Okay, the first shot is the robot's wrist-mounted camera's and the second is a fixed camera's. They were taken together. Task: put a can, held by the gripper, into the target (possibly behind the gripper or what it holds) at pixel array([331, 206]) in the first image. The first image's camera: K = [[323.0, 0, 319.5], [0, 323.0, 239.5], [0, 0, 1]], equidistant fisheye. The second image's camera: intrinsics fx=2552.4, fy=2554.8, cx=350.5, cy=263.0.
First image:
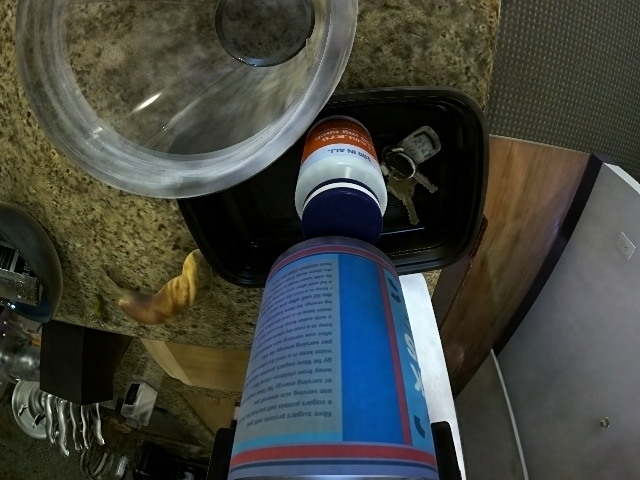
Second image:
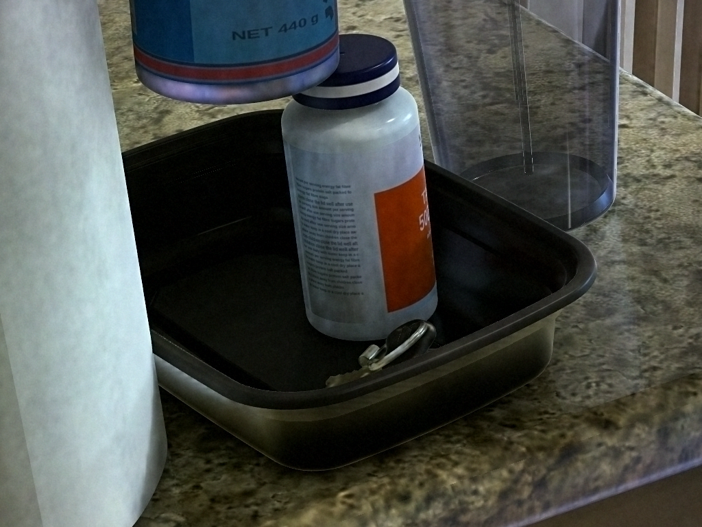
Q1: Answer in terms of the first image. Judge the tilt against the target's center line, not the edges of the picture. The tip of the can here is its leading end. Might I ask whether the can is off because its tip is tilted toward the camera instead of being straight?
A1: No
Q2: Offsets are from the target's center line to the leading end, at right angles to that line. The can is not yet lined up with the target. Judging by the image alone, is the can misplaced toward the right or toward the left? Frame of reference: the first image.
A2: Toward the right
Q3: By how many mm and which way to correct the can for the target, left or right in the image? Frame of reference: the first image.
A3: 1.2 mm left
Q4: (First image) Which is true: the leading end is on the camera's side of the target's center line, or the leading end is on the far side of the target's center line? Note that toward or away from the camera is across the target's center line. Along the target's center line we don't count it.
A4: Far side
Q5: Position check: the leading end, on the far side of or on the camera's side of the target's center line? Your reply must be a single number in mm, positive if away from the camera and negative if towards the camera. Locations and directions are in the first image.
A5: 8.8
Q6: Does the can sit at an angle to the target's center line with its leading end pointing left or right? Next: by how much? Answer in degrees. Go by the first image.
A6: 1° left
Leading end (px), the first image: x=333, y=289
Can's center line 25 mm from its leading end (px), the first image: x=333, y=324
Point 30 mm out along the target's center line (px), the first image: x=331, y=231
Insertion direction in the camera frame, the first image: [0.03, -0.62, 0.78]
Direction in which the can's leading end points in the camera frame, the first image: [0.02, -0.57, 0.82]
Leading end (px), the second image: x=238, y=68
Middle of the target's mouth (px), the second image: x=283, y=236
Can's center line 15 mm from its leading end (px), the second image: x=235, y=28
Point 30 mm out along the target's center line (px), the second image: x=273, y=163
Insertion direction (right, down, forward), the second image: [0.11, 0.89, 0.45]
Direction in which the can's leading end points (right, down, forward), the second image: [0.05, 0.90, 0.43]
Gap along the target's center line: 70.4 mm
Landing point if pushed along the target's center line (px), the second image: x=262, y=244
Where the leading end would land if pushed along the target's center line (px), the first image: x=333, y=216
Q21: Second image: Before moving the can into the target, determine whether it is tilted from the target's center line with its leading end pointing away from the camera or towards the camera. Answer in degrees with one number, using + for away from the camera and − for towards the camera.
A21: -1
